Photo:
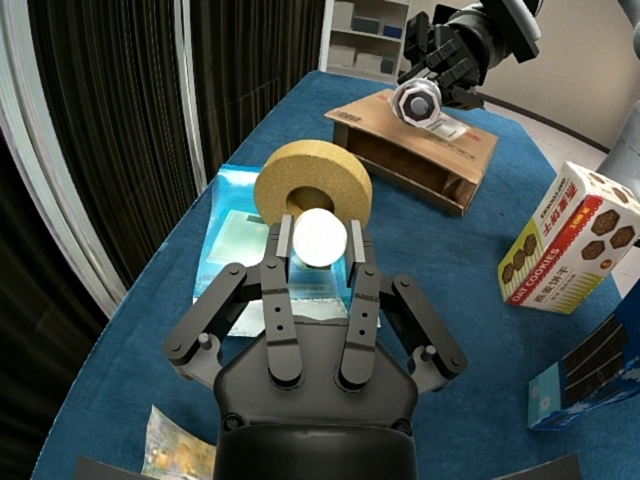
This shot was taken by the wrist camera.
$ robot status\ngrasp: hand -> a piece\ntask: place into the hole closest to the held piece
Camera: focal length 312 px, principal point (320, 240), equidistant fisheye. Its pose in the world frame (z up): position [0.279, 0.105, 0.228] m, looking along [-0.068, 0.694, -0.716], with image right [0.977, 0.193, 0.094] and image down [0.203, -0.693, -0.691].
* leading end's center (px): (316, 230)
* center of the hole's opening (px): (309, 206)
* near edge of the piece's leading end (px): (321, 208)
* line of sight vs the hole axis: 40.7°
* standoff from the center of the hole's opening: 30.8 mm
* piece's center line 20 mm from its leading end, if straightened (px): (310, 252)
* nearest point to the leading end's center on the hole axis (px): (300, 234)
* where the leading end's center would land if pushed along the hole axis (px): (324, 202)
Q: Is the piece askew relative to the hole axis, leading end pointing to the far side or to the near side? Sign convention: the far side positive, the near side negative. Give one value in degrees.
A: +31.3
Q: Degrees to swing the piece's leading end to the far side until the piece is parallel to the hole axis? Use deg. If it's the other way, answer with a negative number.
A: -31.3
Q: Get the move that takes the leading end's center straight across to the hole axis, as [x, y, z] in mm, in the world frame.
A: [-11.0, 0.0, -6.5]
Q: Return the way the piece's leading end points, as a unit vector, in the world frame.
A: [-0.23, 0.84, -0.49]
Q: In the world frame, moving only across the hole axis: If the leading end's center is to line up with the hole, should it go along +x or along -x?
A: -x
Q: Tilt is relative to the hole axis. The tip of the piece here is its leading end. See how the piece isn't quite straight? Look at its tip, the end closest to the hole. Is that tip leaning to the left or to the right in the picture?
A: Left
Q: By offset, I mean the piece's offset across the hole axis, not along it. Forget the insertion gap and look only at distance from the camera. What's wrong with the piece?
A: Too close to the camera.
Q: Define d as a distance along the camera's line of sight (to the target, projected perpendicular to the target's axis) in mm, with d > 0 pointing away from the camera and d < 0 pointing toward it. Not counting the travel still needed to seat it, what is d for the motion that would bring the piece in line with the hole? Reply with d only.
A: 8.2
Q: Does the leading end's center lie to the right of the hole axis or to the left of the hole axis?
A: right
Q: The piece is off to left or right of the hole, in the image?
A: Right
